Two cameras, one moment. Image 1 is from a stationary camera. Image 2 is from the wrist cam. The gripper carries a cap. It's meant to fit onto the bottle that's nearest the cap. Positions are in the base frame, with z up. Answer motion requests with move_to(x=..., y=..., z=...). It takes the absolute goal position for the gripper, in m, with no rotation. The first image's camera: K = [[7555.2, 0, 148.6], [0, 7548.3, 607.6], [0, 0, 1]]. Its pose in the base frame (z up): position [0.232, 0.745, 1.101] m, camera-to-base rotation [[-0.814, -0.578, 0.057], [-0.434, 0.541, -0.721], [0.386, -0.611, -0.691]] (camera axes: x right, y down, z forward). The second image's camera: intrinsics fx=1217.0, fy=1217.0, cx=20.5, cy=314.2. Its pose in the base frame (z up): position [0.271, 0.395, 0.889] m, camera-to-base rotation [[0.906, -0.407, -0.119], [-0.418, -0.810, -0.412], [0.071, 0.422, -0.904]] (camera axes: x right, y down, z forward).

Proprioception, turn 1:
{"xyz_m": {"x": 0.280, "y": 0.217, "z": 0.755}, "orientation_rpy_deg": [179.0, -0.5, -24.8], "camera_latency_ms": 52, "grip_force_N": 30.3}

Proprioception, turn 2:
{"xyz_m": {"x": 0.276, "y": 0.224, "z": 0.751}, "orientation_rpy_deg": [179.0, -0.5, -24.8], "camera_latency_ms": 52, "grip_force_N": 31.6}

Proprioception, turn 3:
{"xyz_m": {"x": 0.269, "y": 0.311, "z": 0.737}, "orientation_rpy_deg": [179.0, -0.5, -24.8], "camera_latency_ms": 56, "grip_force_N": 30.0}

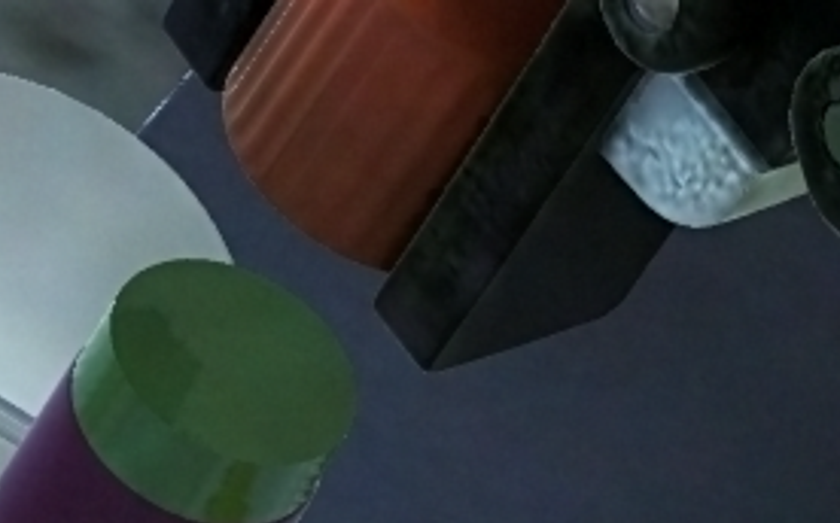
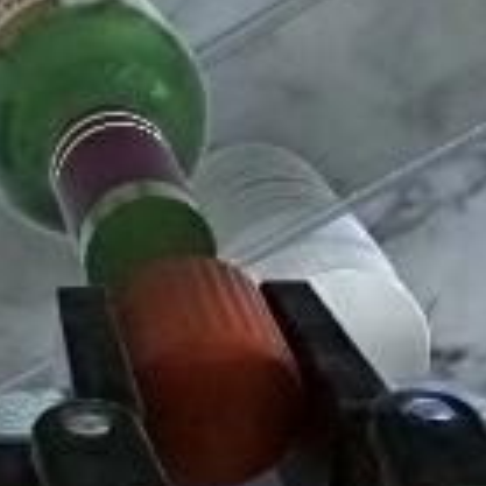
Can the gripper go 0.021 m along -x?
move_to(x=0.248, y=0.311, z=0.737)
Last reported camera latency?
56 ms
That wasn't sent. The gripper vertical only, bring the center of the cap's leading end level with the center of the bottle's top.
move_to(x=0.269, y=0.311, z=0.715)
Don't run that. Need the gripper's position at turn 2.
{"x": 0.276, "y": 0.224, "z": 0.751}
